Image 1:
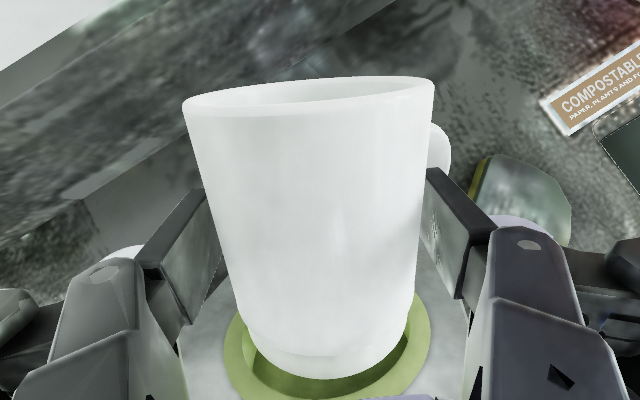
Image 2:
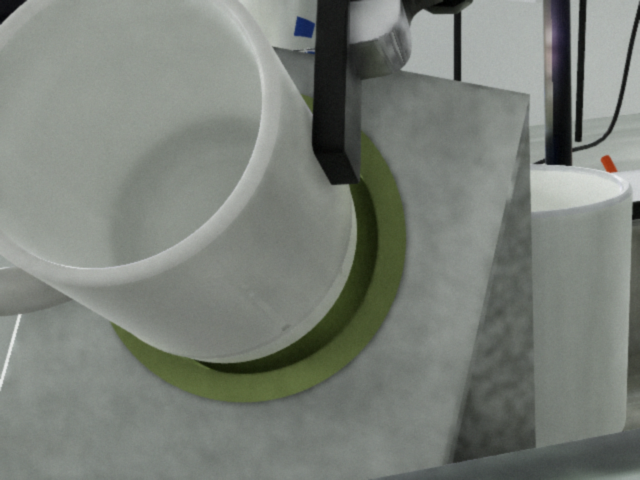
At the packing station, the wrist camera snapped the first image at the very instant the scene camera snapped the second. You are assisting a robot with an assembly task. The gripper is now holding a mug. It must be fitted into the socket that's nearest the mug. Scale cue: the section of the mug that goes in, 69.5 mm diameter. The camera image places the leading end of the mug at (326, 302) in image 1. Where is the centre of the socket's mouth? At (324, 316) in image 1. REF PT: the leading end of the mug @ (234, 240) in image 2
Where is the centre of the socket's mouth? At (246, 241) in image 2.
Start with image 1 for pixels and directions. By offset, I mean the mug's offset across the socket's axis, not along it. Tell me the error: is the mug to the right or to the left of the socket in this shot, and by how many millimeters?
To the right, 2 millimeters

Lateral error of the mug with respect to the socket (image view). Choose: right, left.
Right

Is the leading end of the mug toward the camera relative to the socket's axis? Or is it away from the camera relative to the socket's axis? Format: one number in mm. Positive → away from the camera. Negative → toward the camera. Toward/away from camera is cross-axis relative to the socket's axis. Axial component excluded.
1

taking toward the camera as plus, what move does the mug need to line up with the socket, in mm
+1 mm

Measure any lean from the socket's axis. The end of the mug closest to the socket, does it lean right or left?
It leans left.

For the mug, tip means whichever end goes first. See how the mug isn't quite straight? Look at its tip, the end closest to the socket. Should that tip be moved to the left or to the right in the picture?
Right

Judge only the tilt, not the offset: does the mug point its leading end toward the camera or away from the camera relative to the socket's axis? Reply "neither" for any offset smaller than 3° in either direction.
away
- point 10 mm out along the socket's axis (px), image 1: (321, 297)
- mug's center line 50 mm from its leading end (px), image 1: (317, 199)
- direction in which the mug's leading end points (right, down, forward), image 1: [0.07, 0.89, 0.45]
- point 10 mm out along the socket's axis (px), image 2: (237, 234)
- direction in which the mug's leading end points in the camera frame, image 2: [0.22, 0.29, 0.93]
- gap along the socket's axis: 6 mm
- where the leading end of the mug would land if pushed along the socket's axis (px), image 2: (240, 244)
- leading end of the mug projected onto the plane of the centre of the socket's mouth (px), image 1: (328, 314)
